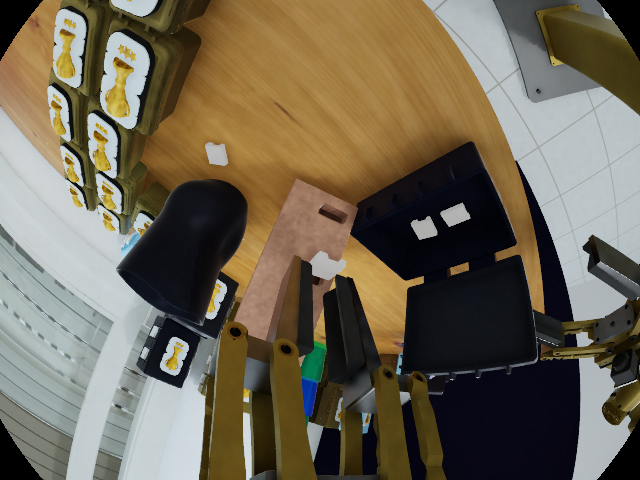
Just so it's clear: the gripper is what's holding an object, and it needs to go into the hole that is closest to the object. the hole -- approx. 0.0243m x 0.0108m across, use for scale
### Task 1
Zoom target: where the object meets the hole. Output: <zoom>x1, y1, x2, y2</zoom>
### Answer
<zoom>270, 230, 370, 330</zoom>
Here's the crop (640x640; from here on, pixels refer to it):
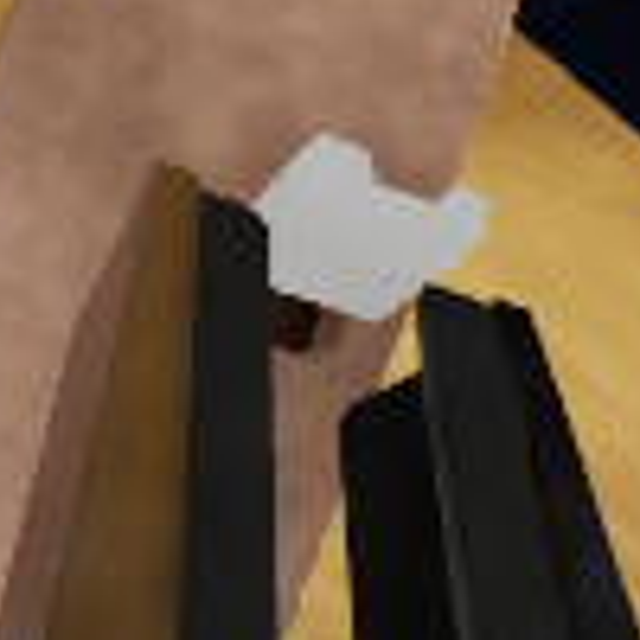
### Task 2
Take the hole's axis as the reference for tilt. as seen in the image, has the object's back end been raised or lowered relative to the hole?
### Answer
it's been raised.
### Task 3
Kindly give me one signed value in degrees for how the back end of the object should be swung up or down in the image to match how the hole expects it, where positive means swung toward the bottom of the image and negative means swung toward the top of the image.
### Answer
+16.1°
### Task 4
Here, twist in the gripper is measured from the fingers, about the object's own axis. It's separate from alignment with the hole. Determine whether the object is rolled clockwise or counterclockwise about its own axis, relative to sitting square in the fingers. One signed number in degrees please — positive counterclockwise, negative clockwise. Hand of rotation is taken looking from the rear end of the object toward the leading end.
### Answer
1.8
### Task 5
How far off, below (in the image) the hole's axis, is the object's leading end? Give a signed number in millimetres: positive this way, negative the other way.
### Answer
-0.1
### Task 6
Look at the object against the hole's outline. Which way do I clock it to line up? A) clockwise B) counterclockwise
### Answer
A
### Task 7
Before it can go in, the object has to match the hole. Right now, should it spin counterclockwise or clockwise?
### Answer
clockwise
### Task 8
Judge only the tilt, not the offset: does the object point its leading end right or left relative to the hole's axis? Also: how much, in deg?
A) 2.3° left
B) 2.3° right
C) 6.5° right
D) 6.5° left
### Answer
D
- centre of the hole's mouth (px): (253,287)
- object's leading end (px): (307,272)
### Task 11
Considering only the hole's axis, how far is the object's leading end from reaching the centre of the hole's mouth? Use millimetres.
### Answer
Hard to tell when looking along the axis: about 20 to 40 mm. A look from the side would help.
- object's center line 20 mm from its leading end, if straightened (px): (365,255)
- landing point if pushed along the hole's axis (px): (255,287)
